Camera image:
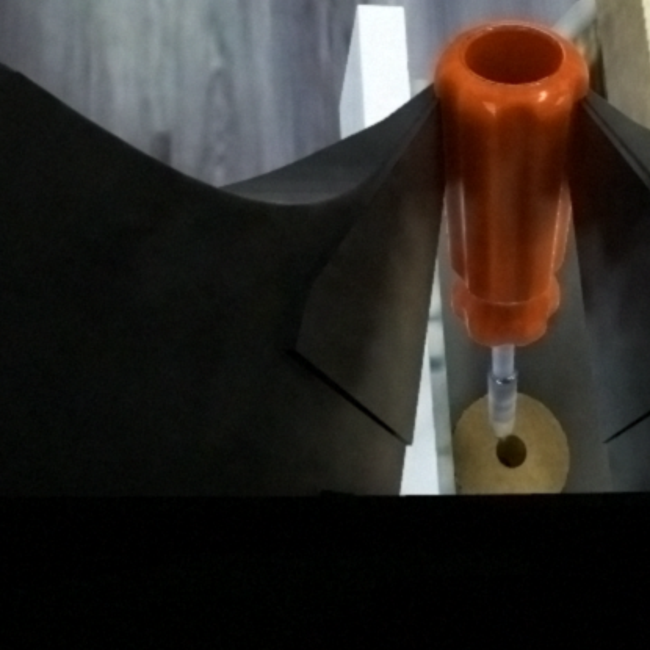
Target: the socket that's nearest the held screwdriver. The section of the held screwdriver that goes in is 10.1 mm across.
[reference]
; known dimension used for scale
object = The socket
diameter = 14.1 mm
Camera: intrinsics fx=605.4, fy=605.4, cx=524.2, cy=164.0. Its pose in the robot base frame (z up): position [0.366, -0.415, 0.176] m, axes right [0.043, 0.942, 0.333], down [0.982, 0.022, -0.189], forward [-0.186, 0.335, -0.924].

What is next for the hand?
Tilt the held screwdriver's back end 12° to the right, pivoting on its leading end. Move the held screwdriver 10.5 mm to the right and 4.4 mm toward the top of the picture. Then slide it straight in.

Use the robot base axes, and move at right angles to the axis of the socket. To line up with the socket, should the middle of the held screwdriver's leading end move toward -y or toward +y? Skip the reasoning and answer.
+y

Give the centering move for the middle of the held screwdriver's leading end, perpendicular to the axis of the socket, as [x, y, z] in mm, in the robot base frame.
[-1.8, 11.2, -0.9]

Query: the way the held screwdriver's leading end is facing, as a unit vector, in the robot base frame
[0.55, 0.22, -0.81]

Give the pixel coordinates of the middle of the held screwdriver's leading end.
(501, 437)

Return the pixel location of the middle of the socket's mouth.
(511, 451)

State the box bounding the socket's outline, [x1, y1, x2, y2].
[496, 434, 526, 467]

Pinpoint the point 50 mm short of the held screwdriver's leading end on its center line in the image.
(502, 383)

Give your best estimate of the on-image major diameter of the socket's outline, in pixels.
34 px

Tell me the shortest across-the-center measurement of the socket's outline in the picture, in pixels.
30 px

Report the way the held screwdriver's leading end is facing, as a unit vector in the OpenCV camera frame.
[-0.04, 0.70, 0.72]

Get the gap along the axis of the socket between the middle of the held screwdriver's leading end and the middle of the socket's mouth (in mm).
26.6 mm

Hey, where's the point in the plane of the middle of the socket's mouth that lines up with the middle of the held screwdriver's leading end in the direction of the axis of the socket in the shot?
(487, 459)
